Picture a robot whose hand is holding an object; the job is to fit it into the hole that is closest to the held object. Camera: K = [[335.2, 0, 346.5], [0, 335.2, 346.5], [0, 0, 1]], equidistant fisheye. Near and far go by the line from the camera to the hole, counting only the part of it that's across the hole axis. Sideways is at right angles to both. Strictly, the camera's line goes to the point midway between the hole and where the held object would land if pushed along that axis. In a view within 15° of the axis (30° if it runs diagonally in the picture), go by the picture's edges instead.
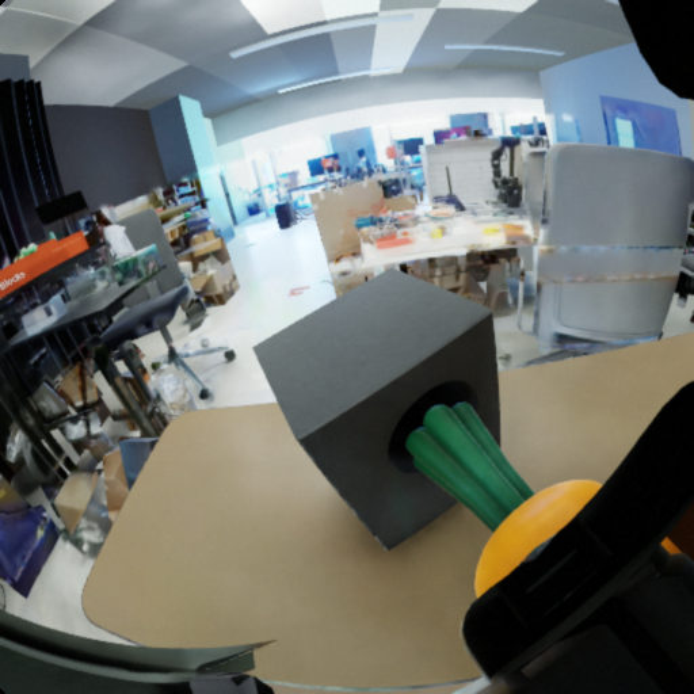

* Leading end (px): [439, 432]
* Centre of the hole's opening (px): [436, 430]
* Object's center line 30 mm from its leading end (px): [515, 515]
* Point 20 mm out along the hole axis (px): [487, 478]
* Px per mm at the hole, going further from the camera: 2.1
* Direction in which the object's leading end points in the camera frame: [-0.31, -0.36, 0.88]
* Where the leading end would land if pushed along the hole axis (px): [431, 425]

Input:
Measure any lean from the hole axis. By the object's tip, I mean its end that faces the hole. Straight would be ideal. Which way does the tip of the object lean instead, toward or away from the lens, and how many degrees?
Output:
Away from the lens, 7.4°

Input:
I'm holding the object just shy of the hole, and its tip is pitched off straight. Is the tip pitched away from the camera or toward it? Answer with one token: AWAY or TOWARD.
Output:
AWAY

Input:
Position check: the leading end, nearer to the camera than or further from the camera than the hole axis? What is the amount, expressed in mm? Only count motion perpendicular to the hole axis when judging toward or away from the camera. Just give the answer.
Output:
Nearer, 3.4 mm

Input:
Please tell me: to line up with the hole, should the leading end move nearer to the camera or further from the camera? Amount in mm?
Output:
Further, 3.4 mm
